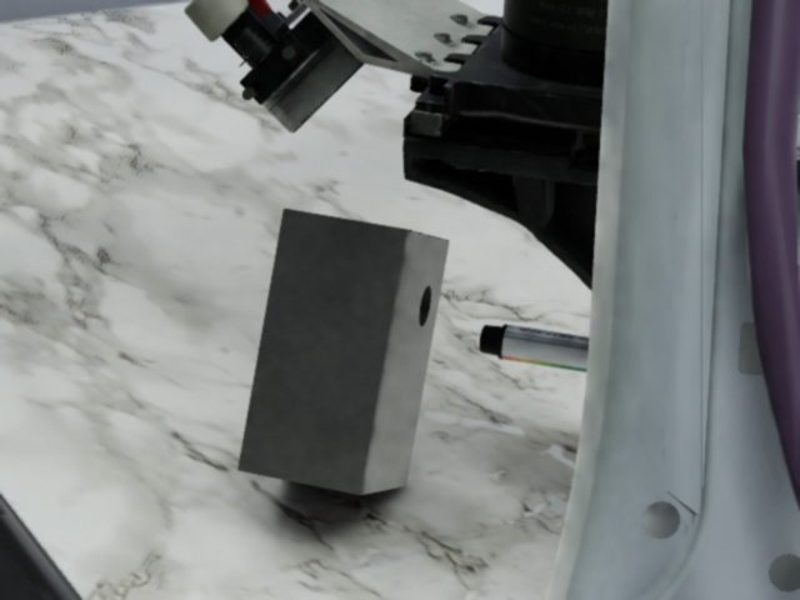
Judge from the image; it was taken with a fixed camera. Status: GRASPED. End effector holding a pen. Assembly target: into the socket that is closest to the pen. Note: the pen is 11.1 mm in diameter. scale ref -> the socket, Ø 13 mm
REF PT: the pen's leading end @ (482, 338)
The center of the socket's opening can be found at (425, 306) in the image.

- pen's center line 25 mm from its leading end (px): (560, 350)
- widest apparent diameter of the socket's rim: 41 px
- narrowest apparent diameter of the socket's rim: 10 px
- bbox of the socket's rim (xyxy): [419, 285, 431, 326]
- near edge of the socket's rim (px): (420, 305)
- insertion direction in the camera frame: [-0.95, -0.17, 0.24]
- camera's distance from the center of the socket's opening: 70.1 cm
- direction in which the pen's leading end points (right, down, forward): [-0.96, -0.15, 0.25]
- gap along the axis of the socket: 19.2 mm
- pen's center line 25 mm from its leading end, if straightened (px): (560, 352)
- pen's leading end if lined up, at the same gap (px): (484, 316)
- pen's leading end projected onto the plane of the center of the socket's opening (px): (423, 327)
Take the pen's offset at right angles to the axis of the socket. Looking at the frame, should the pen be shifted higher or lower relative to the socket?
Higher
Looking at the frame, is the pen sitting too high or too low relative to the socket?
Too low
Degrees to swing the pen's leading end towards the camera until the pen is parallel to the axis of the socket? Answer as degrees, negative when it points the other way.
0
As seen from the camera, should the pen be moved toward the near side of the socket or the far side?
near
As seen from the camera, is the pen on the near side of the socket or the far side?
far
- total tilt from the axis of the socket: 1°
